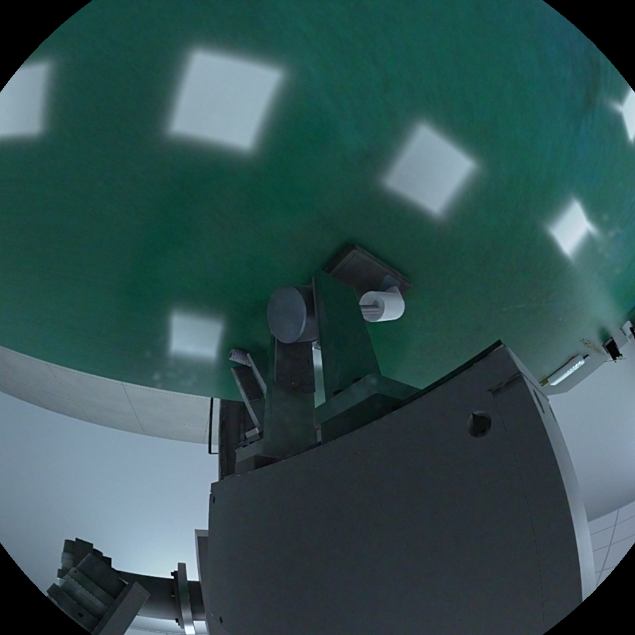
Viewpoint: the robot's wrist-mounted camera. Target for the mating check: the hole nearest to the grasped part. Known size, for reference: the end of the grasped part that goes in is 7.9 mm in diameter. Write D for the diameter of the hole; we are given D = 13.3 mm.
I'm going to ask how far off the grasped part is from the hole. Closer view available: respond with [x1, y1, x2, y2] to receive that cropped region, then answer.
[310, 260, 410, 360]
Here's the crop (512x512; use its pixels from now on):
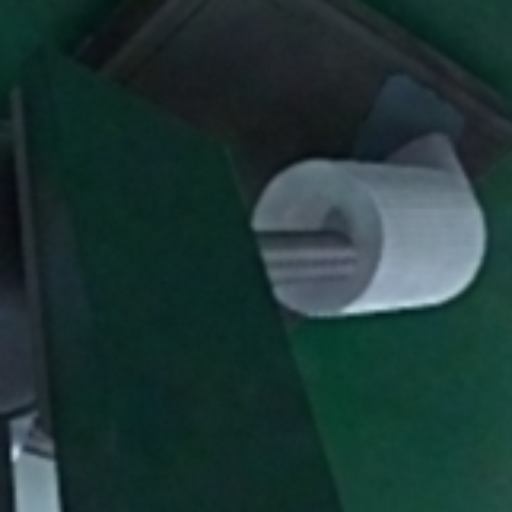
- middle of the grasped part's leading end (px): [333, 255]
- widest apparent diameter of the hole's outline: 89 px
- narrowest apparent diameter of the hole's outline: 75 px
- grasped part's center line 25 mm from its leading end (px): [244, 259]
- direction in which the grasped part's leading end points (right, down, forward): [0.66, -0.04, 0.75]
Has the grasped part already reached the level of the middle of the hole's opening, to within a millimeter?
yes
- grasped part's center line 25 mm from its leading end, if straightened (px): [241, 259]
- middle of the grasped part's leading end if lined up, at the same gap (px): [314, 238]
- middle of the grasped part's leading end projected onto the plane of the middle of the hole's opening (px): [334, 255]
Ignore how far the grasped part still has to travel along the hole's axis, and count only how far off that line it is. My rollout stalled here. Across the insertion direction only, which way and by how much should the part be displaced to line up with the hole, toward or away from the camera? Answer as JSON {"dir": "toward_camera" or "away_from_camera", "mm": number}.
{"dir": "away_from_camera", "mm": 3}
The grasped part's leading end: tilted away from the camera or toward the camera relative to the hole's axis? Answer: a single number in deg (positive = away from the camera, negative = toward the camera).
1
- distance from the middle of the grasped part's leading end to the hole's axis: 4 mm
